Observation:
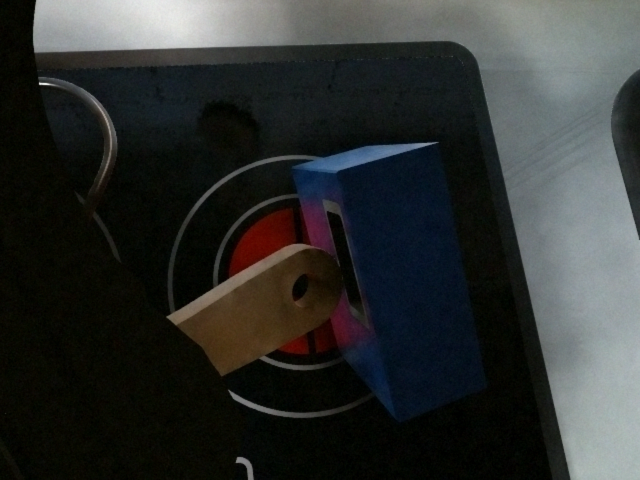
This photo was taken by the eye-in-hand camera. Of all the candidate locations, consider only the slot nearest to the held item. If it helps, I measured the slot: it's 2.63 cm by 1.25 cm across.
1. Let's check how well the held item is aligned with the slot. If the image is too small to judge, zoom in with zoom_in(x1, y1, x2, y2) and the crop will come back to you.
zoom_in(170, 110, 470, 410)
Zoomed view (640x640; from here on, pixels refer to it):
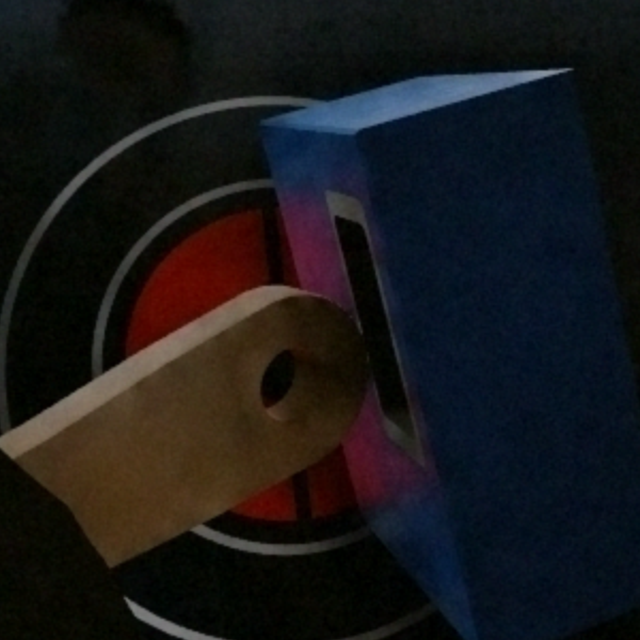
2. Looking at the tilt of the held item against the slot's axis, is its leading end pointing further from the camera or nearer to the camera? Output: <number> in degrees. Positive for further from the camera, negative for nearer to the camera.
16
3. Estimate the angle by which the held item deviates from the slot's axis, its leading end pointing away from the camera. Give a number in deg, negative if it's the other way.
16
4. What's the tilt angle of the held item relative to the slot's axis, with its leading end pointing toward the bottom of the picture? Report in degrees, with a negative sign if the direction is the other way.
-9
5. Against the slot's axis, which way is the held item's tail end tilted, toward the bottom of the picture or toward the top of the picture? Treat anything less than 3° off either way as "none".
down
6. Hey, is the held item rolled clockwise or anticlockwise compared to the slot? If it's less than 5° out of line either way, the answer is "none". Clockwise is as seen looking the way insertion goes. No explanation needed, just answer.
clockwise
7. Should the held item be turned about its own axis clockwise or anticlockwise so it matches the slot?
anticlockwise
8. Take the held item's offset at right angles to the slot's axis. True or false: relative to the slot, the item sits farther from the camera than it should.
True
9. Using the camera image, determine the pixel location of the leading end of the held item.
[350, 339]
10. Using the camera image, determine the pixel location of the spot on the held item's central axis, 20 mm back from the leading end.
[211, 415]
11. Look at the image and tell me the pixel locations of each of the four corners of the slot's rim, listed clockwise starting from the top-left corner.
[332, 213], [363, 225], [417, 443], [383, 414]
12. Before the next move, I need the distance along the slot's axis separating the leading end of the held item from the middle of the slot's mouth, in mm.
3
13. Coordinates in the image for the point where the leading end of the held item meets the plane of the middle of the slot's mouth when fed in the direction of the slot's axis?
[370, 332]
